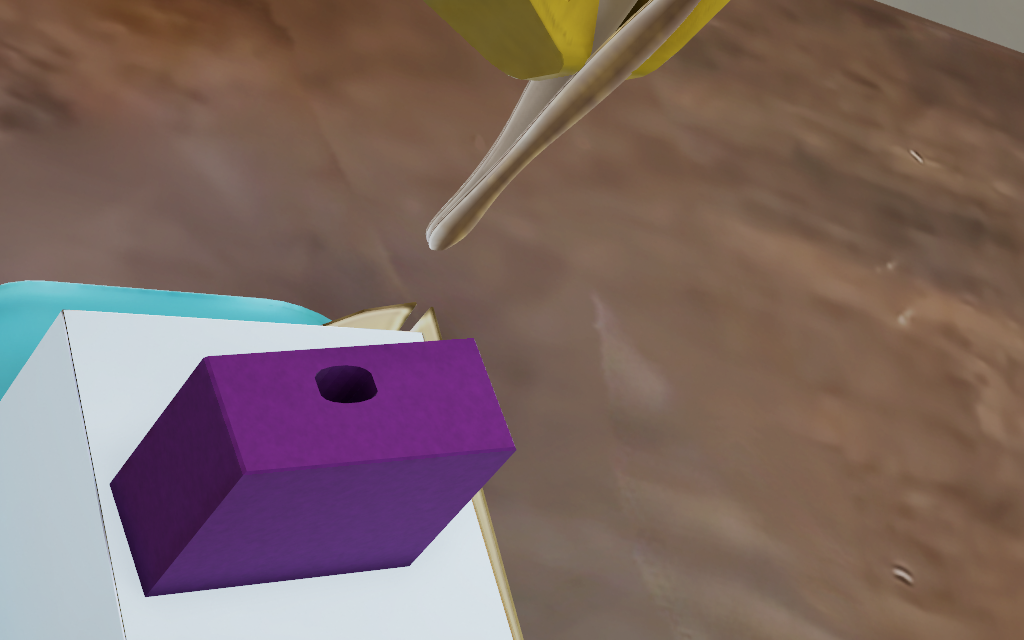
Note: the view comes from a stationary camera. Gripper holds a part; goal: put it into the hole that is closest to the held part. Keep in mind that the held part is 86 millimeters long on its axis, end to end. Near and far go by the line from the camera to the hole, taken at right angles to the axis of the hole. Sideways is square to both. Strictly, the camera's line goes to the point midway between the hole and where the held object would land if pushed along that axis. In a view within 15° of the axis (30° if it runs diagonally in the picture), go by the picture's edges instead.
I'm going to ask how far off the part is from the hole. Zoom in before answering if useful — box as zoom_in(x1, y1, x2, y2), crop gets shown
zoom_in(180, 20, 600, 440)
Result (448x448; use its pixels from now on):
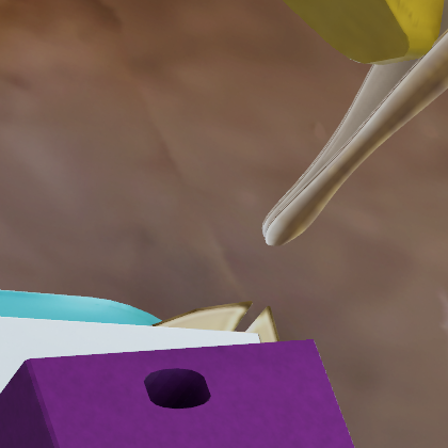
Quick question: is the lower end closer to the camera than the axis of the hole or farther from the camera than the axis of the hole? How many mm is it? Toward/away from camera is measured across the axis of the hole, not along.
2.8 mm closer
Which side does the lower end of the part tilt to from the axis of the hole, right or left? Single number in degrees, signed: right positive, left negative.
-1
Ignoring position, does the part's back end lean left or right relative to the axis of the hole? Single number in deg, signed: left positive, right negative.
-1
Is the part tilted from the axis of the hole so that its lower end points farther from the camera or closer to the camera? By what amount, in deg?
1° closer
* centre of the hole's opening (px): (177, 388)
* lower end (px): (273, 238)
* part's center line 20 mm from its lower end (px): (348, 148)
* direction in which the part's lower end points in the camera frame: [-0.47, 0.52, 0.71]
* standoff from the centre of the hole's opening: 37.3 mm
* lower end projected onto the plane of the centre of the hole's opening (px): (152, 388)
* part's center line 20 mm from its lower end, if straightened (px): (345, 149)
